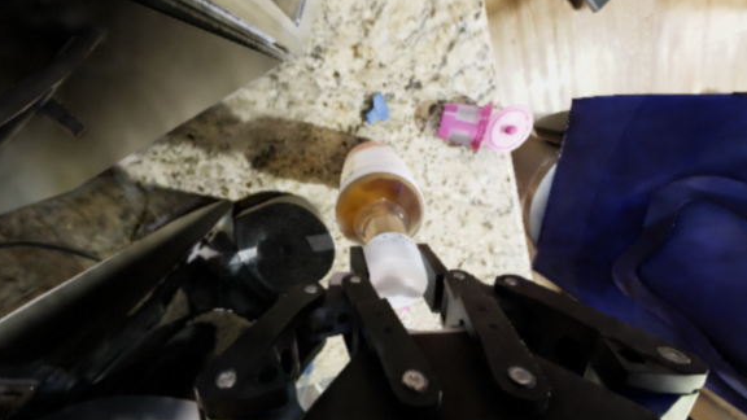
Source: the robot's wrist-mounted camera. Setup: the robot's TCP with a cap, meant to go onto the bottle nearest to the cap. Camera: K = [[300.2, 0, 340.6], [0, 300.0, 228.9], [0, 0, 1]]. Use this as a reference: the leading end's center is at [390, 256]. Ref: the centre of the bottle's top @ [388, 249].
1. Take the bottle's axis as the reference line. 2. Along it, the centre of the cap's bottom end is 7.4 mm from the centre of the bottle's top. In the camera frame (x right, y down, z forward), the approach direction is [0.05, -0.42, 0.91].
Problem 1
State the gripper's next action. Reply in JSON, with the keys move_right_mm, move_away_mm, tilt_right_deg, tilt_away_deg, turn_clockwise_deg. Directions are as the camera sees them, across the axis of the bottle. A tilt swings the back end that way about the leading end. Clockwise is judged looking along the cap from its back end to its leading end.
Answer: {"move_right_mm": -0.2, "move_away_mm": -0.4, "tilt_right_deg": 0, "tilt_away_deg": -5, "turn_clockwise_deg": 0}

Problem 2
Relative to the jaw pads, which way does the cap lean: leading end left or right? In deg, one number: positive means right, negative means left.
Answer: 4
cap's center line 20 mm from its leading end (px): [394, 279]
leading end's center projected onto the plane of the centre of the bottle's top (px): [389, 249]
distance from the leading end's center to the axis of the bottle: 0.4 mm
